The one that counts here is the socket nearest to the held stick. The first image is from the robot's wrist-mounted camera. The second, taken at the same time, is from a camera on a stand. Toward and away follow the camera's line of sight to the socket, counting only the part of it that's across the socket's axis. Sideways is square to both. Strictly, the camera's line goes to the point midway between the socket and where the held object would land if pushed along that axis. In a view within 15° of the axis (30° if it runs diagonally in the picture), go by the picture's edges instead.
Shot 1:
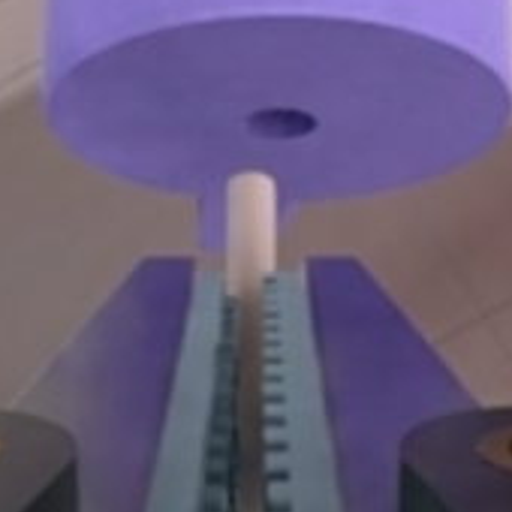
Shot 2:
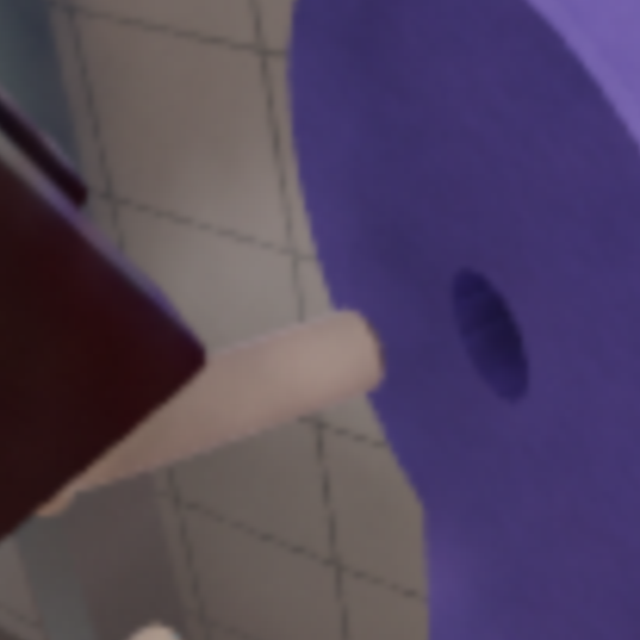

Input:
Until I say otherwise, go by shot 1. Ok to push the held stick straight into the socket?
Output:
Not yet. Tilt the held stick's back end 5 deg farther from the camera, pivoting on its leading end. Move the held stick 2.6 mm right. Then slide it straight in.
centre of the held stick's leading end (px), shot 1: [251, 178]
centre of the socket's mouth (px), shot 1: [280, 124]
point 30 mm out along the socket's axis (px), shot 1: [281, 451]
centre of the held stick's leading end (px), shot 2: [368, 346]
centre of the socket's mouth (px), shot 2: [489, 335]
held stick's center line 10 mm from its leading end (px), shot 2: [176, 412]
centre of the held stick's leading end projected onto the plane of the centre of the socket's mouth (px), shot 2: [460, 306]
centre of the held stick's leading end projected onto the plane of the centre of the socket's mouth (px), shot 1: [251, 124]
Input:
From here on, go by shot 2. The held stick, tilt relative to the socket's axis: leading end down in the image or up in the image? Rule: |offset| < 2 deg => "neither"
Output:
down
